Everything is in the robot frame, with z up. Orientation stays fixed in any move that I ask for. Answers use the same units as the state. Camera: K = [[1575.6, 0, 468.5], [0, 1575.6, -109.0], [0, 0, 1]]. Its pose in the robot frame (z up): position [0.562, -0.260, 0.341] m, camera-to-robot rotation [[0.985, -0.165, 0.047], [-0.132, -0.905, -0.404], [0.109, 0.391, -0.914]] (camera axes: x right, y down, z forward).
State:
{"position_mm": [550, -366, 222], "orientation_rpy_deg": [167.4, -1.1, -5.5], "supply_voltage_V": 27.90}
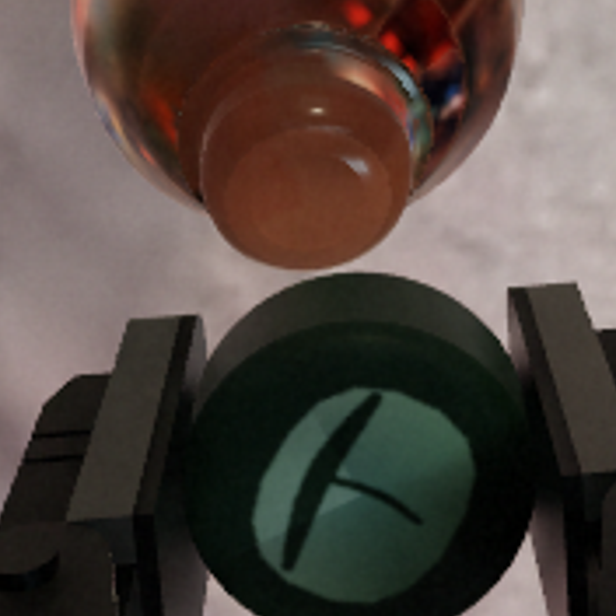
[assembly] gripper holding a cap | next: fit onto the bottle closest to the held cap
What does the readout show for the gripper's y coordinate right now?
-366 mm

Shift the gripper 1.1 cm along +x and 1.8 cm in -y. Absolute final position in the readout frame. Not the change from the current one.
[561, -384, 222]

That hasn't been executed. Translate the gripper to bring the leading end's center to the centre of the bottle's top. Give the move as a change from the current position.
[-5, -4, -42]
